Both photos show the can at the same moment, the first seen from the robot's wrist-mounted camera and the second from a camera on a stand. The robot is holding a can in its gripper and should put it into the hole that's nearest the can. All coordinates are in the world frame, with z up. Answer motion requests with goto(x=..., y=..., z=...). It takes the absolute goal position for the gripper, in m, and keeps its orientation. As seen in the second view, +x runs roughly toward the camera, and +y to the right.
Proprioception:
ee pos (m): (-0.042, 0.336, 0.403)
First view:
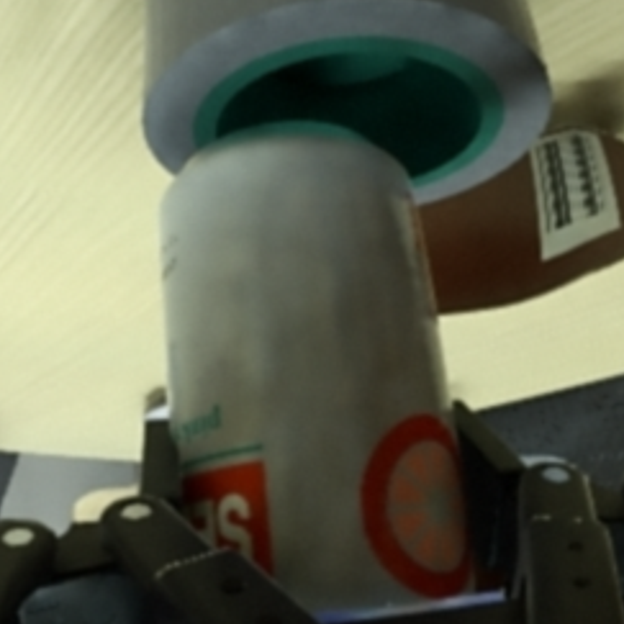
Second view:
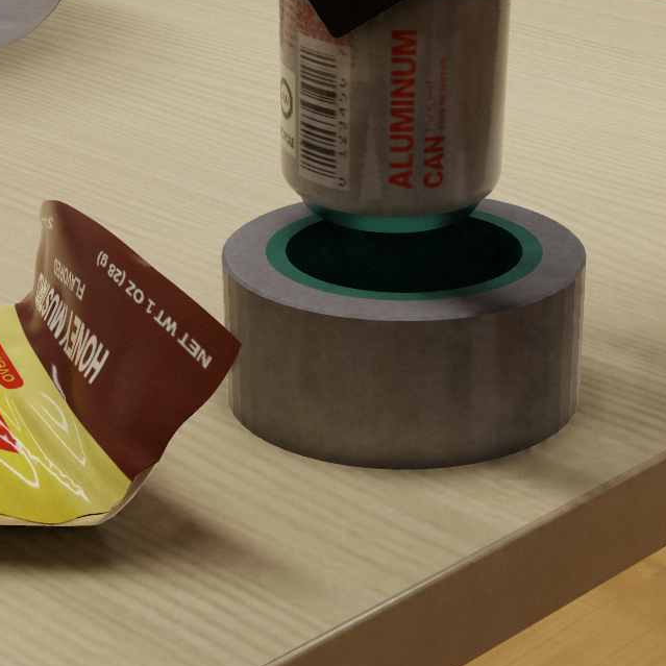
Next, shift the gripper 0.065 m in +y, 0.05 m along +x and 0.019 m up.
goto(x=0.008, y=0.401, z=0.422)
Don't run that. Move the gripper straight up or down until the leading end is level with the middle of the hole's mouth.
goto(x=-0.042, y=0.336, z=0.395)
